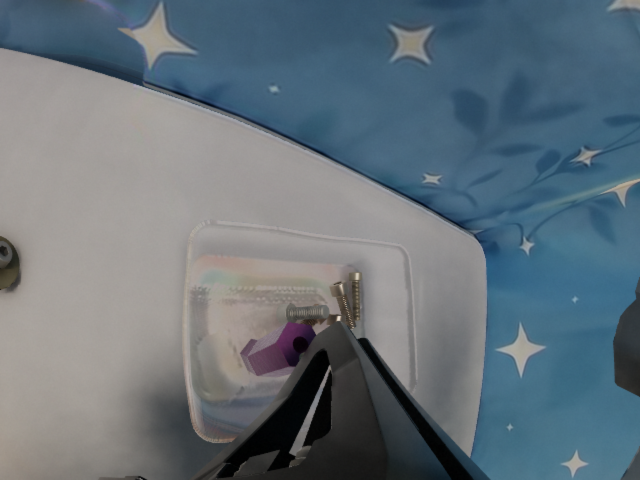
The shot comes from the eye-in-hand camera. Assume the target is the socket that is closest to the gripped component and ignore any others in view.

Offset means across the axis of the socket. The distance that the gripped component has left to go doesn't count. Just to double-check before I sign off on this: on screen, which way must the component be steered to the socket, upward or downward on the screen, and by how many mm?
Upward, 6.7 mm
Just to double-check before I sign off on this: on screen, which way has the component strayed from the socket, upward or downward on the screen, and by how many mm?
Downward, 6.7 mm
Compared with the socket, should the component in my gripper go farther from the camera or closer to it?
It should go farther from the camera.
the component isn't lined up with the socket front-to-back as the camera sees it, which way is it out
forward, toward the camera
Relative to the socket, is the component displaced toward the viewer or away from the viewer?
Toward the viewer
